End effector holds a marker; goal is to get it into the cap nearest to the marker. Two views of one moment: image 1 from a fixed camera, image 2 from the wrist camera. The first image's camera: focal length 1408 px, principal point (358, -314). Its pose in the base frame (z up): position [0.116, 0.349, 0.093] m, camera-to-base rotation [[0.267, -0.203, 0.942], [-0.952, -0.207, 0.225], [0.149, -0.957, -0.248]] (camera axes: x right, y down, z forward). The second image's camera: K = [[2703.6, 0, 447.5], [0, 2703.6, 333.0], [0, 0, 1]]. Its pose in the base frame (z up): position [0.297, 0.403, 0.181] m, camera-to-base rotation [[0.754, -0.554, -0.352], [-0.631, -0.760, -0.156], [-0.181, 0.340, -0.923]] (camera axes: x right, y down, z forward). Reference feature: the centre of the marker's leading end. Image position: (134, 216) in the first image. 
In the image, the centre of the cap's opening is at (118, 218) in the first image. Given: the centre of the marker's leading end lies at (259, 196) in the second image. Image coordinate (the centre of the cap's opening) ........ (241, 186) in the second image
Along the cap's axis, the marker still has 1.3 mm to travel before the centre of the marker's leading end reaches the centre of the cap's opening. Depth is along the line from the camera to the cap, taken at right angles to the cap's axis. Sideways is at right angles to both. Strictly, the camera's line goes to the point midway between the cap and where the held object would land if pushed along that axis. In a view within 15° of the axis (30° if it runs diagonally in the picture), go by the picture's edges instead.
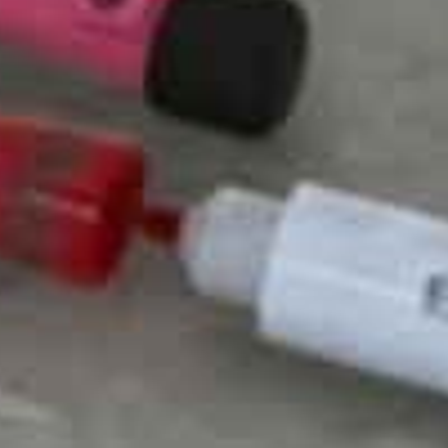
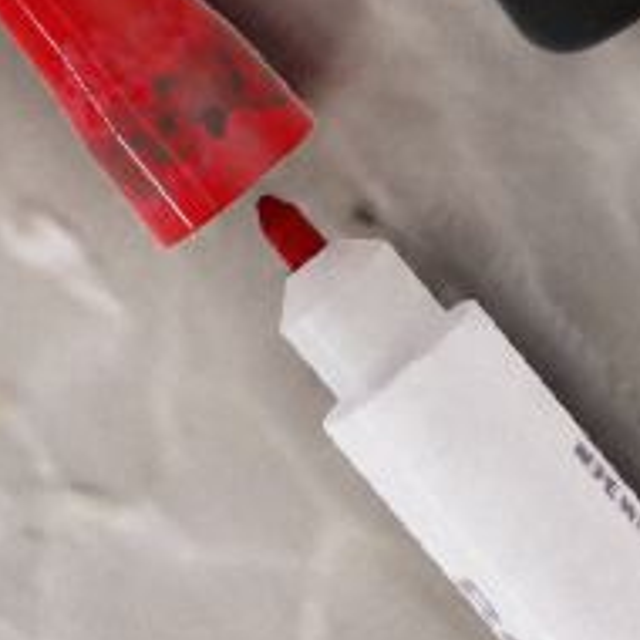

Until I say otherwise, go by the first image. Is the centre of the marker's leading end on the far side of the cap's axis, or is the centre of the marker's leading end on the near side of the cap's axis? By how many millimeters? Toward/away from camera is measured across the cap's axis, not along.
0.4 mm to the far side

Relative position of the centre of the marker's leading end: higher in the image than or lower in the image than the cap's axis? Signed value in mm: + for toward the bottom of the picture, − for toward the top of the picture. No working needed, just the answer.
-0.6
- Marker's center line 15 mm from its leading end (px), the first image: (282, 259)
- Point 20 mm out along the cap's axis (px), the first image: (317, 282)
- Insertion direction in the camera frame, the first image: [-0.95, -0.21, 0.23]
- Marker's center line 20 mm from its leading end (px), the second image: (442, 416)
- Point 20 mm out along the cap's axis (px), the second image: (424, 405)
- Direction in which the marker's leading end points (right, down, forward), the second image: [-0.63, -0.76, -0.13]
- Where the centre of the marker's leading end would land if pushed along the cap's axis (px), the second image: (247, 182)
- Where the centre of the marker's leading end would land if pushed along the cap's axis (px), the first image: (121, 213)
